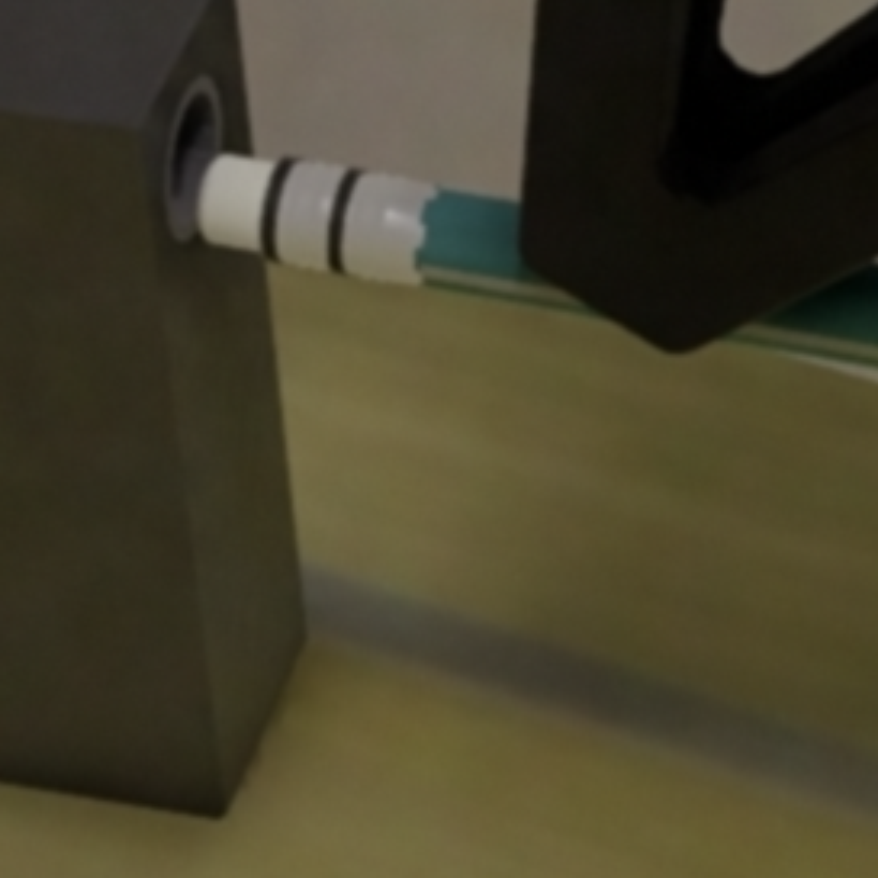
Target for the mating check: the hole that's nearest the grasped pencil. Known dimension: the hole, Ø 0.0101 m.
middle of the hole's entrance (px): (193, 158)
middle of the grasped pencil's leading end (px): (209, 196)
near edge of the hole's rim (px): (172, 155)
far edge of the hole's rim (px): (214, 161)
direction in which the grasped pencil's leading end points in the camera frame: [-0.96, -0.18, 0.21]
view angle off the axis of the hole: 72 deg
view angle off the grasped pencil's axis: 74 deg
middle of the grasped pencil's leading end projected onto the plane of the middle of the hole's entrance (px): (171, 191)
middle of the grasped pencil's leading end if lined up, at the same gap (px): (231, 164)

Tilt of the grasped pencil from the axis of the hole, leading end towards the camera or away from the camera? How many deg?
2 deg towards

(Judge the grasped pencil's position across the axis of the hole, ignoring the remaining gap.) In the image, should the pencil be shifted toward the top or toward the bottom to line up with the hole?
Toward the top

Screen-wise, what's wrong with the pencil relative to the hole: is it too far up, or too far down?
It's too far down on the screen.

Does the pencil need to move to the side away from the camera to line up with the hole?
Yes

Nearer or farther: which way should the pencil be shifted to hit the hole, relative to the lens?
Farther

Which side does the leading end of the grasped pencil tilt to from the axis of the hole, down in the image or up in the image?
up

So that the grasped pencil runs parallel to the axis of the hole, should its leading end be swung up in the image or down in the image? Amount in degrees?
2 deg down
